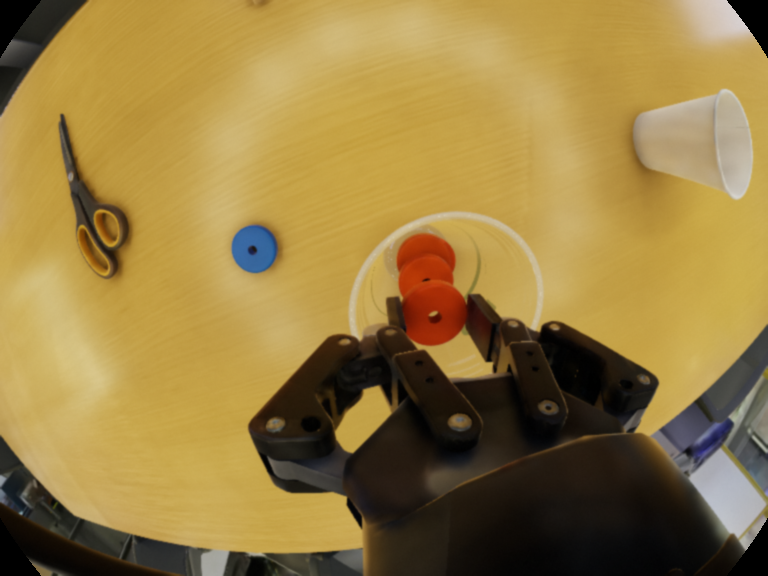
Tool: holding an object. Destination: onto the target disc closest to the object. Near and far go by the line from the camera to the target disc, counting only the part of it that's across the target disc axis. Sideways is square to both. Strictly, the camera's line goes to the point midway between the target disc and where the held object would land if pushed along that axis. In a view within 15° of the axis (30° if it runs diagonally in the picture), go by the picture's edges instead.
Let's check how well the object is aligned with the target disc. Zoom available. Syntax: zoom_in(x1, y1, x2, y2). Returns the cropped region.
zoom_in(330, 220, 470, 360)
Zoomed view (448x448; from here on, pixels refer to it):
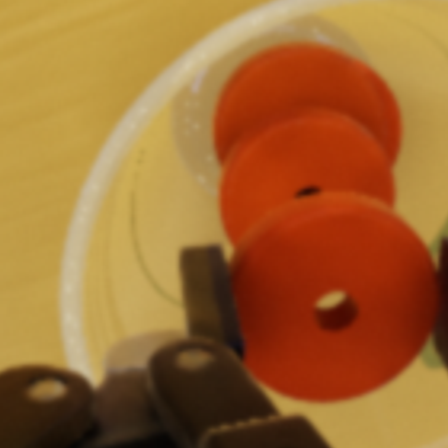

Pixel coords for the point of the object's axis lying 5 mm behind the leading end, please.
(331, 301)

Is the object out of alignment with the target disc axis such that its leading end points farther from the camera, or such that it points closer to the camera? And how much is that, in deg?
0°

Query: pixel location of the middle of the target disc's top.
(310, 203)

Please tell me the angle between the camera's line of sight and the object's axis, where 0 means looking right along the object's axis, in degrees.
28

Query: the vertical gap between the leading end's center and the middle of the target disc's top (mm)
34.9

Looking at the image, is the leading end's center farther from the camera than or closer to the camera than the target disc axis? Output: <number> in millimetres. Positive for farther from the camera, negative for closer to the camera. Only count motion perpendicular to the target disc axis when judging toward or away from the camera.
1.4

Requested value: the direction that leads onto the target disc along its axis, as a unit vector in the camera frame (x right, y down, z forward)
[-0.05, -0.35, 0.93]

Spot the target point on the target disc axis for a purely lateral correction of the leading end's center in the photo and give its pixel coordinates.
(345, 271)

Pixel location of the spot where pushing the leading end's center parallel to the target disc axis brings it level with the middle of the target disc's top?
(293, 219)

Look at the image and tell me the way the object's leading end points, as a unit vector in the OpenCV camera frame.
[-0.05, -0.36, 0.93]

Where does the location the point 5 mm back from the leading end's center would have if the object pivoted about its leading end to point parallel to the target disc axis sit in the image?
(331, 301)

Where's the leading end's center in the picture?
(326, 289)
